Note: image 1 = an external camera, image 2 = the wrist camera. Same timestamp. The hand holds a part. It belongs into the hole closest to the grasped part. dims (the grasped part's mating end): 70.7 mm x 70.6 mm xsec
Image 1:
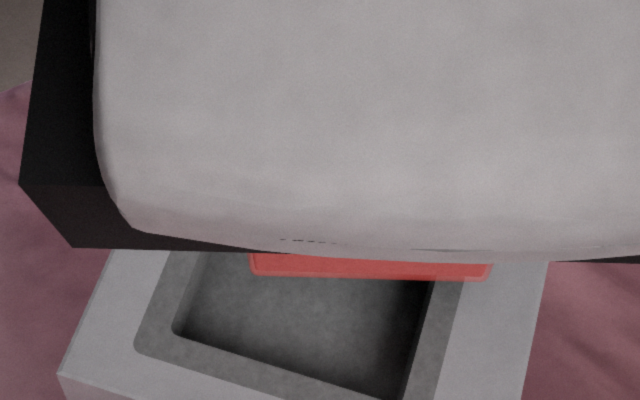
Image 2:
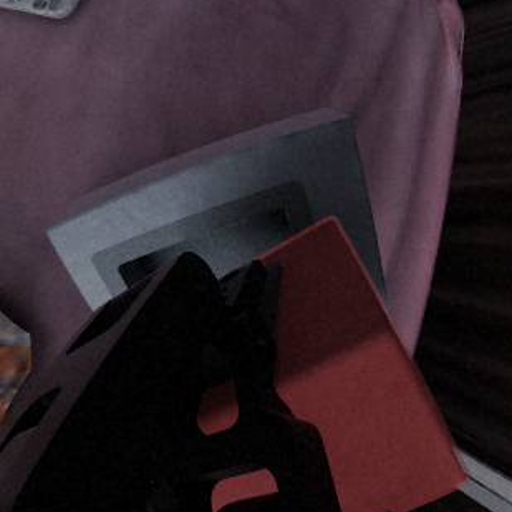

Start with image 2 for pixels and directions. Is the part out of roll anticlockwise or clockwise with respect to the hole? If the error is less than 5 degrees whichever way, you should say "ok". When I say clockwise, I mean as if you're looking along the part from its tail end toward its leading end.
anticlockwise
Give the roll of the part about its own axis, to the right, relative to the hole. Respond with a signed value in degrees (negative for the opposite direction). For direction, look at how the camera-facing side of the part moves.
-14.5
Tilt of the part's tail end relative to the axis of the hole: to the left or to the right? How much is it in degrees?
left, 4.9 degrees
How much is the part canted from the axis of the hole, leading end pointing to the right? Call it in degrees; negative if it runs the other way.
4.9
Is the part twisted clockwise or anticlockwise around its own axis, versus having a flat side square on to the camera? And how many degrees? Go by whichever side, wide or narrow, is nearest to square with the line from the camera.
anticlockwise, 24.2 degrees
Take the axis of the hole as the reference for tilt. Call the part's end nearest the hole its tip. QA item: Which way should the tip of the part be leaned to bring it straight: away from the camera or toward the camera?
The tip should be leaned 4.1° toward the camera.
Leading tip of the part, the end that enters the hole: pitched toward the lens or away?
Away
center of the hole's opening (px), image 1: (319, 263)
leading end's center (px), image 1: (371, 174)
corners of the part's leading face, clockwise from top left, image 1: (264, 73), (482, 79), (489, 285), (249, 277)
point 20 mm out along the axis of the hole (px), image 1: (326, 235)
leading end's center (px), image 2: (296, 329)
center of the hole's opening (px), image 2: (228, 309)
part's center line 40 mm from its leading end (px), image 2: (306, 401)
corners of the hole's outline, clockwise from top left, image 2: (115, 266), (285, 205), (327, 343), (188, 385)
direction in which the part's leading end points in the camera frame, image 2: [-0.06, -0.45, 0.89]
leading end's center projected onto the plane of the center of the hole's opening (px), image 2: (289, 303)
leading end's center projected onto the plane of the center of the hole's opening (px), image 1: (363, 202)
